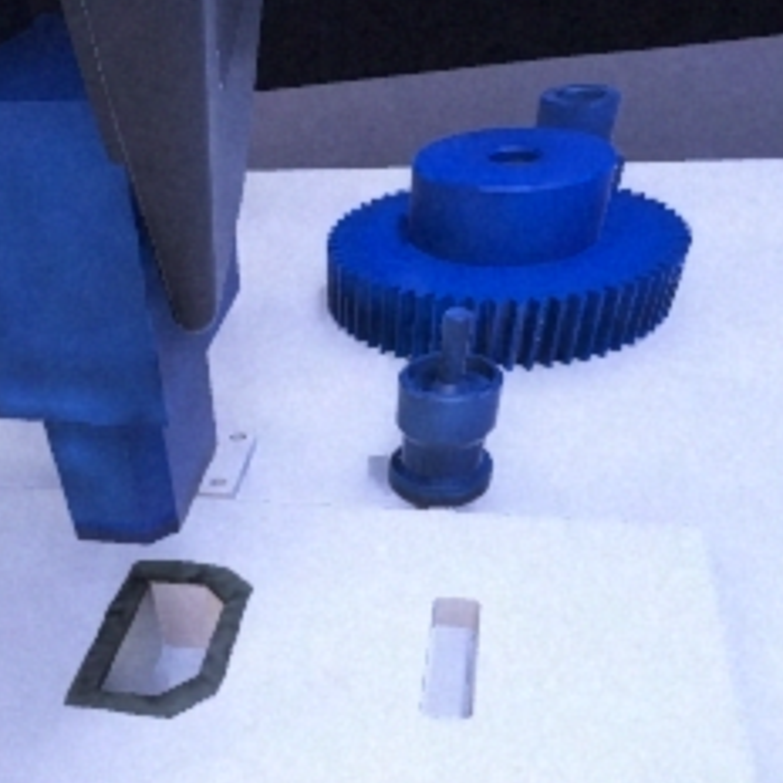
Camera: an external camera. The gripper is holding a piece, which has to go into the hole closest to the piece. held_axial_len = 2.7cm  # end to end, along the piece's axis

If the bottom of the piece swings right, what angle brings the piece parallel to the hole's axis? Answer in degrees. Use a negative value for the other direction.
0
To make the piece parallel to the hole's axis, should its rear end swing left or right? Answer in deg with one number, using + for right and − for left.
0
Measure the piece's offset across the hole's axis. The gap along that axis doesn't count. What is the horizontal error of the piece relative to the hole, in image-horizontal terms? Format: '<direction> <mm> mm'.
right 1.7 mm
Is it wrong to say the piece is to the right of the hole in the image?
No
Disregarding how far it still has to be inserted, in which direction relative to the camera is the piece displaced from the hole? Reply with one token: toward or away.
toward
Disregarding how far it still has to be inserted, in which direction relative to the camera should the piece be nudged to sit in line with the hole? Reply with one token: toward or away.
away
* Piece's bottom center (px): [154, 483]
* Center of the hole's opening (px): [167, 631]
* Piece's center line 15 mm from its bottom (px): [116, 282]
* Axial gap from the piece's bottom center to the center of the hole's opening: 17.9 mm
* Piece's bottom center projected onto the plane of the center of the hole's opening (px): [186, 644]
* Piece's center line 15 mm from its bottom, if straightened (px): [115, 281]
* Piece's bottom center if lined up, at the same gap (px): [132, 471]
